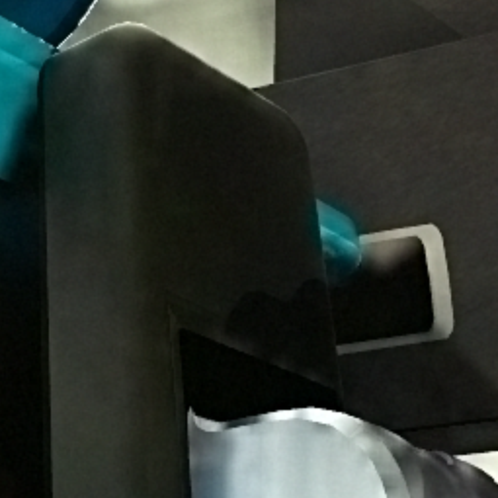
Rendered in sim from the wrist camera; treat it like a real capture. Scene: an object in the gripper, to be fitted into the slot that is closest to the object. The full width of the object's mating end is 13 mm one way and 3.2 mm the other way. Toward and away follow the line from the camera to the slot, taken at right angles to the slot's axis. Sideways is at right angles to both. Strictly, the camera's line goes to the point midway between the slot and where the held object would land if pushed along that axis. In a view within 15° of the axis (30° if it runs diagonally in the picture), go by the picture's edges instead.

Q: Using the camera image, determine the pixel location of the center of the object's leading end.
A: [324, 273]
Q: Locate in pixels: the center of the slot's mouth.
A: [331, 297]
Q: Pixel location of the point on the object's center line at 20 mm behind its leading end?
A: [191, 206]
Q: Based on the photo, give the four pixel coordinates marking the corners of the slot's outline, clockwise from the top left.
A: [233, 267], [423, 232], [436, 330], [241, 360]
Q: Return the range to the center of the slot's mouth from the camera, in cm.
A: 12.7 cm
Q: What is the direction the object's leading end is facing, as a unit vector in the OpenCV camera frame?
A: [0.59, 0.34, 0.73]
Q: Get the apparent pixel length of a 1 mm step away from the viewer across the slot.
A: 10.2
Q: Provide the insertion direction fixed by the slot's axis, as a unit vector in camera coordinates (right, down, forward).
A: [0.42, 0.28, 0.87]
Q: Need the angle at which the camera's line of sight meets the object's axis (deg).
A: 36
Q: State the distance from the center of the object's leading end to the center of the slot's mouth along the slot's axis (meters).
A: 0.005
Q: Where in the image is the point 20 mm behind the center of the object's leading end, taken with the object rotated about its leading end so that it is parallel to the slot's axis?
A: [237, 225]
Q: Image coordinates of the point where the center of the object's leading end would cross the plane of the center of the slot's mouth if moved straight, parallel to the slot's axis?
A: [340, 283]
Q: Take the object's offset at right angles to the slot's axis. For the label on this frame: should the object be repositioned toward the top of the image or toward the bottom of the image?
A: Bottom
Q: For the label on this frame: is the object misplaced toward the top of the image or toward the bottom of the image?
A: Top
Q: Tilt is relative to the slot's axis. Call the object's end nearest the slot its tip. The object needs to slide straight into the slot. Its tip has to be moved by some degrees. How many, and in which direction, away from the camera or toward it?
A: 13 degrees, away from the camera.
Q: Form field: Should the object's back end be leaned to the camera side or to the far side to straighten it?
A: The back end should be leaned 13° to the camera side.
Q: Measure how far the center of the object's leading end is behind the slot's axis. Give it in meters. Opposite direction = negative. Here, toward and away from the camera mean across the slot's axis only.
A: 0.000
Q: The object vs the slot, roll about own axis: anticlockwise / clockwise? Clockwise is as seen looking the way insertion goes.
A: Anticlockwise
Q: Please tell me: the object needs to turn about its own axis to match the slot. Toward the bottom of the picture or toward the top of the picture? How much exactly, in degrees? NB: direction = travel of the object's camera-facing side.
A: 7° down
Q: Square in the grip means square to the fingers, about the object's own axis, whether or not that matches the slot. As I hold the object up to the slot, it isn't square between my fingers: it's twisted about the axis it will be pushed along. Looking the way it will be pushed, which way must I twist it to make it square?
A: Clockwise
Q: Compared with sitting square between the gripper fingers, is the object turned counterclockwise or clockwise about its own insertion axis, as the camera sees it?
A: Counterclockwise
